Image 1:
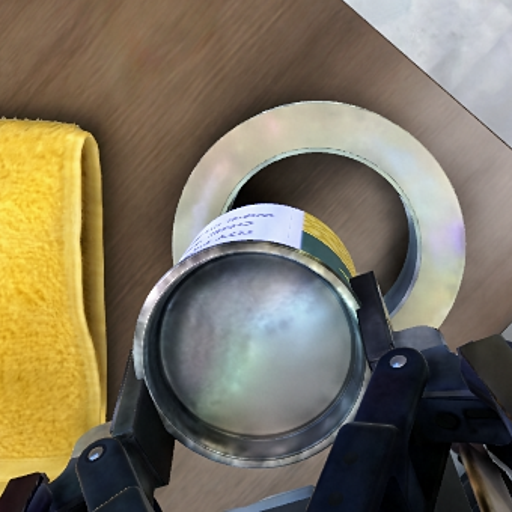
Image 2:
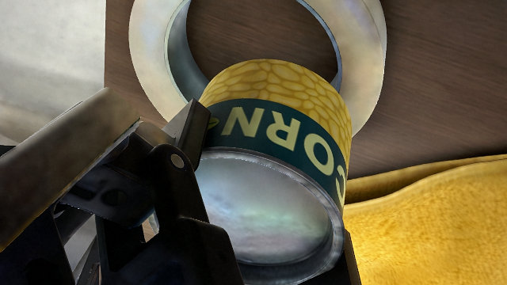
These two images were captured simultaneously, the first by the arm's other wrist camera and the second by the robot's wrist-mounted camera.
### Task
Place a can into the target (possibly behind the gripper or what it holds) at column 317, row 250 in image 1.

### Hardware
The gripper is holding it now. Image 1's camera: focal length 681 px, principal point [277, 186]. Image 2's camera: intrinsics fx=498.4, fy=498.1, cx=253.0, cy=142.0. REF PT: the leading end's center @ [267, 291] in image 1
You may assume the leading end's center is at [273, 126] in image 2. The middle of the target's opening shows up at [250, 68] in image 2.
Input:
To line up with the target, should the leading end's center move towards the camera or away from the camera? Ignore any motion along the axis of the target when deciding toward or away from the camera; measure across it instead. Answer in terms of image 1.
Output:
Towards
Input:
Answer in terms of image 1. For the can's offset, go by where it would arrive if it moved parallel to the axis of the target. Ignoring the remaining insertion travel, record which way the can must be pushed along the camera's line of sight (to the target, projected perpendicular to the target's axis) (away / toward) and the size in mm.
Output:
Toward, 10 mm
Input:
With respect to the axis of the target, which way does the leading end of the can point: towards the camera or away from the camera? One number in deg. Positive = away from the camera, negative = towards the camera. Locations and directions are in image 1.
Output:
-1
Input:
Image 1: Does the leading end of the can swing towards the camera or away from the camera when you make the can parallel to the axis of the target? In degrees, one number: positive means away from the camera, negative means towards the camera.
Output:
1
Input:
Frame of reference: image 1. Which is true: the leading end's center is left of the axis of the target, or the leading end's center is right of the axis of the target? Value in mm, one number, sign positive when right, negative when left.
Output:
-16
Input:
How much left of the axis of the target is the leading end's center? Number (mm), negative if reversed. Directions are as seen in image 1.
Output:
16
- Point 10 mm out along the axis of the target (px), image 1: [317, 257]
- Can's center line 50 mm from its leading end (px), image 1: [254, 349]
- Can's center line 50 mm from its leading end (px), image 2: [245, 215]
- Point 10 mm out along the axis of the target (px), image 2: [244, 80]
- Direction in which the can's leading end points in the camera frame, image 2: [0.22, -0.62, 0.75]
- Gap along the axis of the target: 24 mm
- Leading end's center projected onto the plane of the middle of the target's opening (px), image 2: [284, 94]
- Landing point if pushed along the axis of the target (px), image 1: [271, 271]
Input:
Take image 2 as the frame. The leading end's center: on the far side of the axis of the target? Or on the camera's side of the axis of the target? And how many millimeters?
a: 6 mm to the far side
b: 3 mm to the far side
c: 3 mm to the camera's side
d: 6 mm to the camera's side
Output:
a
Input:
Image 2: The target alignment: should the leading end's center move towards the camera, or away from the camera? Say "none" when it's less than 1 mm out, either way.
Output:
Towards
